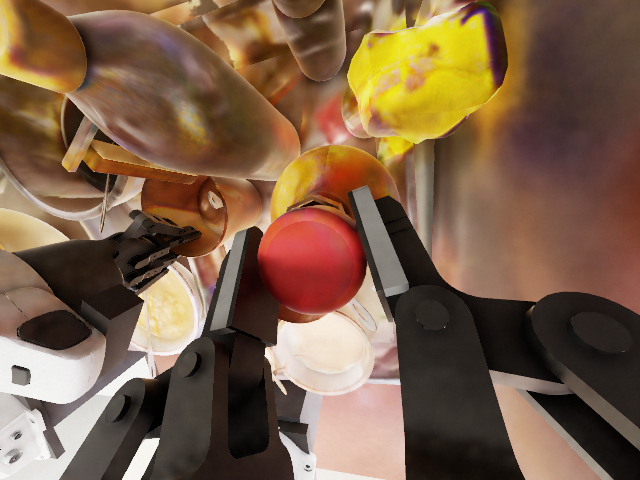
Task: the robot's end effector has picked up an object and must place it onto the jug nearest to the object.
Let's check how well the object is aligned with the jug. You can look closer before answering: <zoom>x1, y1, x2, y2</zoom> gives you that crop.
<zoom>240, 180, 410, 350</zoom>
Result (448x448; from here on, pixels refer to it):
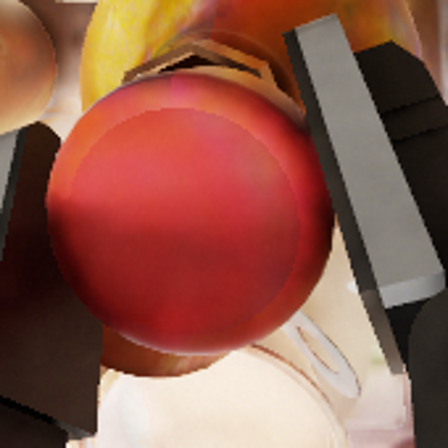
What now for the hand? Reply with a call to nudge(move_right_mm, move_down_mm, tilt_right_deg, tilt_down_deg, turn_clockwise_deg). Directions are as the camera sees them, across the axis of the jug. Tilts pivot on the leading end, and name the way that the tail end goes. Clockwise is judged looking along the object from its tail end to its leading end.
nudge(-3.7, -6.0, -1, 3, 0)
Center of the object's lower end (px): [211, 182]
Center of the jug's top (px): [193, 138]
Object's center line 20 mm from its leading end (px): [185, 221]
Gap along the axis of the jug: 4 mm
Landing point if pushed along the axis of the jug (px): [215, 174]
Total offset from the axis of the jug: 7 mm
